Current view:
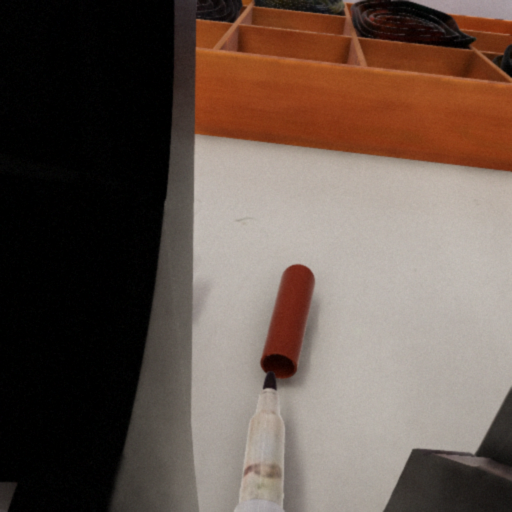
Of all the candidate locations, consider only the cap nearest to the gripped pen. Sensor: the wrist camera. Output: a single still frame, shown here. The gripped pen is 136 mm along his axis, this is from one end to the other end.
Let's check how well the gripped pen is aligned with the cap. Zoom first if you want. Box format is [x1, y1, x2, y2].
[160, 240, 380, 460]
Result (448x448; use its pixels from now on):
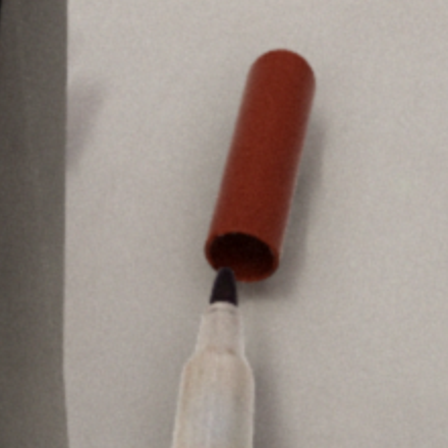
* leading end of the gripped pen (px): (226,269)
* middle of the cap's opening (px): (241,257)
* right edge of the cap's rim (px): (273,265)
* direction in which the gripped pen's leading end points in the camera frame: [0.08, -0.55, 0.83]
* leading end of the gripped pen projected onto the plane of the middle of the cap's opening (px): (243,199)

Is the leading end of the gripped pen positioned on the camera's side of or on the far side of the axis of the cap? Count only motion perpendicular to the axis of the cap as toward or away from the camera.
camera's side

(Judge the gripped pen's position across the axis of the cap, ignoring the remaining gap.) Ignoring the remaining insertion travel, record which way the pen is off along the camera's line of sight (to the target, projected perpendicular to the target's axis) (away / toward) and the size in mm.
Toward, 11 mm

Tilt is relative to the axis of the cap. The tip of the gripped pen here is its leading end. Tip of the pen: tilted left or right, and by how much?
Left by 6.8°

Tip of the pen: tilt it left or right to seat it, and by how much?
Right by 6.8°

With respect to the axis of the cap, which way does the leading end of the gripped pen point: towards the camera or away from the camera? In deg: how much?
away, 3.6°

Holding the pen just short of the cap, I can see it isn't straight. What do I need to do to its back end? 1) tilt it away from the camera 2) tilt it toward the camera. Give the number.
1
